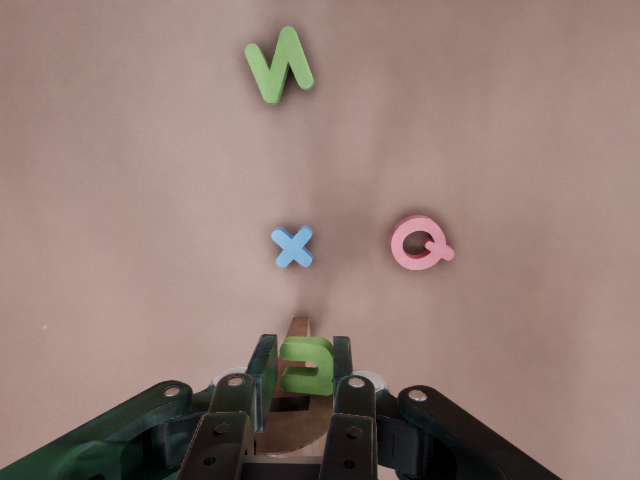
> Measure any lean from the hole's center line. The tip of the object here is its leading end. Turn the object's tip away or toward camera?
away

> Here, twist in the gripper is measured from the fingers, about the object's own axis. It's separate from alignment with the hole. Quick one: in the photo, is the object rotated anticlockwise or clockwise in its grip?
It's rotated clockwise in its grip.

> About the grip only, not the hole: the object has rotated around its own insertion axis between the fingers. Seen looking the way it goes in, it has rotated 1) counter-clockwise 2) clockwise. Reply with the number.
2

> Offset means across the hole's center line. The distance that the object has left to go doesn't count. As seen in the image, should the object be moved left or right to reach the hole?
Left

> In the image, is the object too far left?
No

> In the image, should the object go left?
Yes

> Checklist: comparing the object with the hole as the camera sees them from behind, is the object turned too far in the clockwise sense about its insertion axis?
Yes

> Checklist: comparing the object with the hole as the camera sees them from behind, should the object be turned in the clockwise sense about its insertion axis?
No

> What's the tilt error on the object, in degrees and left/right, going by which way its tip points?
5° left

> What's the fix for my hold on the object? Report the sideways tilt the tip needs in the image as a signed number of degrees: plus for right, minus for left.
5°

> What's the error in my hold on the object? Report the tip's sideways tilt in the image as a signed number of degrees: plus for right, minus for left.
-5°
